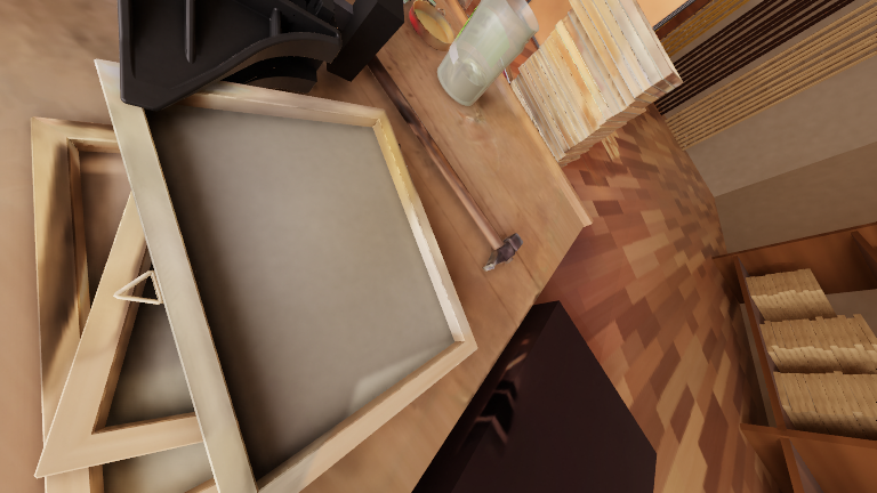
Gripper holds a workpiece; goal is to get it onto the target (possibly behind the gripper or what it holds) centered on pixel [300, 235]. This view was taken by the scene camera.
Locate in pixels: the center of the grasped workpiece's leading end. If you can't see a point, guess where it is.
(321, 251)
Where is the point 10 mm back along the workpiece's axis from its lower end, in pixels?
(326, 246)
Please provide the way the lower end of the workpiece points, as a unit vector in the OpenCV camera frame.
[-0.62, 0.31, 0.72]
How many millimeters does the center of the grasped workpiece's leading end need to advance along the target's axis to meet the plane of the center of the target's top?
11 mm
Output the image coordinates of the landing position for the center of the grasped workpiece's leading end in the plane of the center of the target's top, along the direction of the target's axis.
(318, 256)
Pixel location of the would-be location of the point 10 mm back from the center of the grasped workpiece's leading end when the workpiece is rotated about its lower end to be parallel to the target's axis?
(325, 246)
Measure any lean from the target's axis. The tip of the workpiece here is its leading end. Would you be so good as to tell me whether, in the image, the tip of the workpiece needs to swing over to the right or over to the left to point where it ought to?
It needs to swing 4° over to the right.
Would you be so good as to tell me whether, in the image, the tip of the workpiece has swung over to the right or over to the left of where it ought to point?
It has swung 4° over to the left.
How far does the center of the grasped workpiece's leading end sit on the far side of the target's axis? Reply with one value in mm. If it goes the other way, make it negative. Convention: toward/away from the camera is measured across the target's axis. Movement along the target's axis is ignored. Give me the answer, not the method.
-8
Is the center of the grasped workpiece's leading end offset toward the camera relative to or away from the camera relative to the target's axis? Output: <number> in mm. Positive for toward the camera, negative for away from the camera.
+8
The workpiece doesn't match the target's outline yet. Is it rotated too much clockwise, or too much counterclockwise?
It's rotated too much counterclockwise.
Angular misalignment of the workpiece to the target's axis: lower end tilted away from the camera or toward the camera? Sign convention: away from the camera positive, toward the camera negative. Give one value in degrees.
-1
